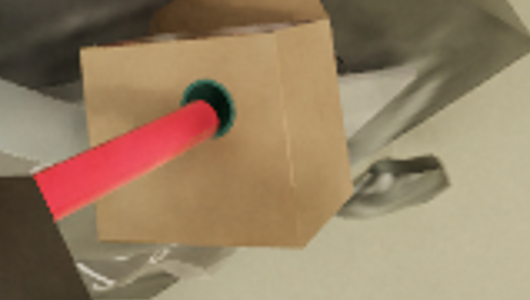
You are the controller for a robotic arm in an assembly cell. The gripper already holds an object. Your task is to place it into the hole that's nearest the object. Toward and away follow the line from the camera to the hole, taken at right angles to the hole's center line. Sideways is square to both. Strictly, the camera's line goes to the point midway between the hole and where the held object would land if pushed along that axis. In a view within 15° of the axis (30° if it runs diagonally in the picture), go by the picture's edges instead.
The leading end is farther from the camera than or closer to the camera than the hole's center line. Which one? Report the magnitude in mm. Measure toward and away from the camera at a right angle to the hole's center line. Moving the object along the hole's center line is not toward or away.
farther, 2.1 mm
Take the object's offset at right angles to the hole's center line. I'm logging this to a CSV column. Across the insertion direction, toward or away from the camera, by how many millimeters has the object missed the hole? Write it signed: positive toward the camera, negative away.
-2.1
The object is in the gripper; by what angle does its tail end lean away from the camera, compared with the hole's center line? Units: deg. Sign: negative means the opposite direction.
0
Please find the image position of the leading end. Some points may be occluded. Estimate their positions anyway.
x=199, y=120
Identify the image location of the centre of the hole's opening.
x=207, y=108
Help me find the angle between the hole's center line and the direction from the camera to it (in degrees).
25°
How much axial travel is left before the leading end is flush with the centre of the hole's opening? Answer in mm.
2.8 mm
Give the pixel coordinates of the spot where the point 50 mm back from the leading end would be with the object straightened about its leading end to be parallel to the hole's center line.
x=96, y=165
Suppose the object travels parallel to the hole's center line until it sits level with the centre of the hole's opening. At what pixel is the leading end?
x=204, y=118
